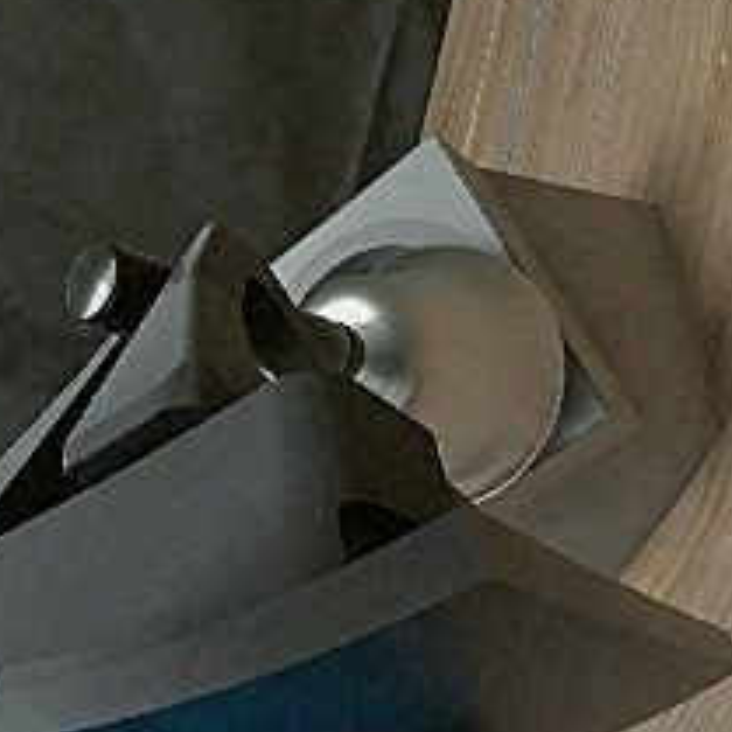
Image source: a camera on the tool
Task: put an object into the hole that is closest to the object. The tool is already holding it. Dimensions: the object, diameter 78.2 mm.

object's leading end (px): (431, 377)
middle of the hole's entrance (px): (374, 365)
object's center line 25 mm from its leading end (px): (390, 368)
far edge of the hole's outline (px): (283, 334)
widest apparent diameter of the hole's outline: 254 px
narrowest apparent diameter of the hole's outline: 211 px
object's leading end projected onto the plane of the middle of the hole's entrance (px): (442, 380)
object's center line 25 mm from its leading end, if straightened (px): (384, 362)
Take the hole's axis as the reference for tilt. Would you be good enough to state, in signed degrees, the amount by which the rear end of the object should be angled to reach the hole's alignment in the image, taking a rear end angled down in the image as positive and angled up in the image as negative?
-2°
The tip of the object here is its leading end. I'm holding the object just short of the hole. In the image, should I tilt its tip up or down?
Down
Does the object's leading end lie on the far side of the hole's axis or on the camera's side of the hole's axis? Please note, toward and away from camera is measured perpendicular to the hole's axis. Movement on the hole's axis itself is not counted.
camera's side
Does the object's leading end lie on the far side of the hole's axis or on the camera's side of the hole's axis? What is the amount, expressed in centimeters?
2.43 cm to the camera's side
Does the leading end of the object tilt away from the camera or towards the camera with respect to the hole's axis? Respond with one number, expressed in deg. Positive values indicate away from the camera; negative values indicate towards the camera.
5
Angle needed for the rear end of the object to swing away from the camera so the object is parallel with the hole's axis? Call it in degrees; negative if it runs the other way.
5
